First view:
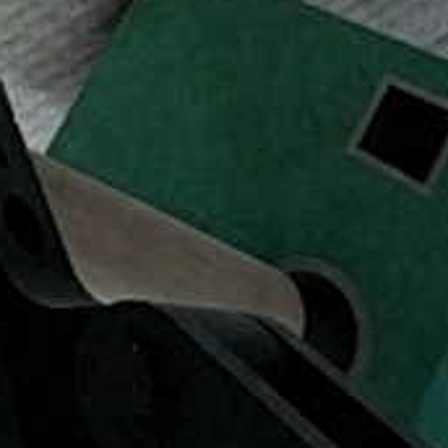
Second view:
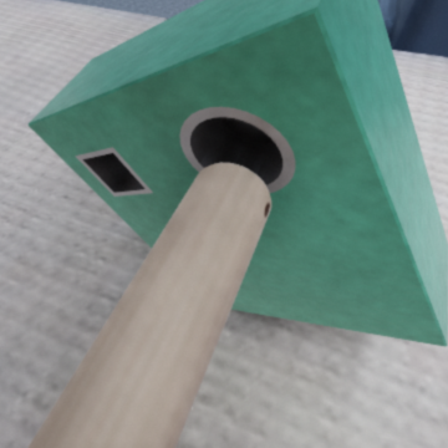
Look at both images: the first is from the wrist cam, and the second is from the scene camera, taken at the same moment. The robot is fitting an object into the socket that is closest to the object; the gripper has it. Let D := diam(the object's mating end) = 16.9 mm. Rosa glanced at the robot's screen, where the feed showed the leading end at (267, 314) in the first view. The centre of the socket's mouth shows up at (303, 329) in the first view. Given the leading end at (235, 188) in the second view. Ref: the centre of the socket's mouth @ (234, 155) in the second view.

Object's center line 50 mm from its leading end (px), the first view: (121, 251)
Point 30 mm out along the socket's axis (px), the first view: (215, 281)
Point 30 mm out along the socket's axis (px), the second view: (178, 272)
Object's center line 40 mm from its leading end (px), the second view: (142, 373)
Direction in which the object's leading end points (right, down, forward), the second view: [0.42, -0.66, 0.62]
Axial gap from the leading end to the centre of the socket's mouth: 7.3 mm
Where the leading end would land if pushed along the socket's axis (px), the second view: (246, 164)
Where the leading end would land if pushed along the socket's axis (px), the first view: (287, 325)
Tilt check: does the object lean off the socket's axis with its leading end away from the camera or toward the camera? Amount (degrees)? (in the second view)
Away, 5°
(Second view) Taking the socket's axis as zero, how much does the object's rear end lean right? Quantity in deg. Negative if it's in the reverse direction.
-2
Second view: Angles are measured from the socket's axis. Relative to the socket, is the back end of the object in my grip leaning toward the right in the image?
No
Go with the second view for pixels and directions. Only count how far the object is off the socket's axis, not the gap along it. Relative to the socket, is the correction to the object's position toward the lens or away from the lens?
Toward the lens
